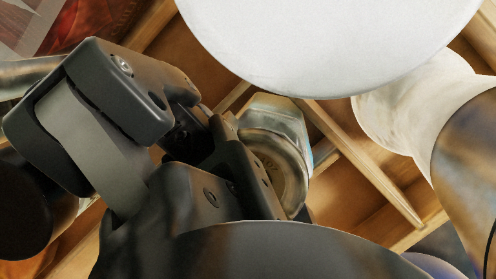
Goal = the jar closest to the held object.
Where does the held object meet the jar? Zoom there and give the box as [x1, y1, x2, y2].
[130, 79, 330, 279]
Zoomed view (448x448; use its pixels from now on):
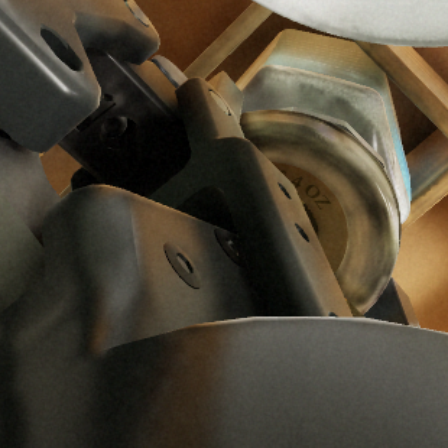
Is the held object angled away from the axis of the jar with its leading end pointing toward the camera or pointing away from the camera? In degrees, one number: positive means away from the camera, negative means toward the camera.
-3
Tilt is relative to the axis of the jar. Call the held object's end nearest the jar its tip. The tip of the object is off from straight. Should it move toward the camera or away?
away
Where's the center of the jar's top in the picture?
(291, 211)
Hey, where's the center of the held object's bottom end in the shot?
(277, 225)
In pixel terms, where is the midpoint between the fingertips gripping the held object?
(280, 212)
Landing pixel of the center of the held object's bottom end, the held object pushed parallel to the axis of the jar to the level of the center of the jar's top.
(282, 209)
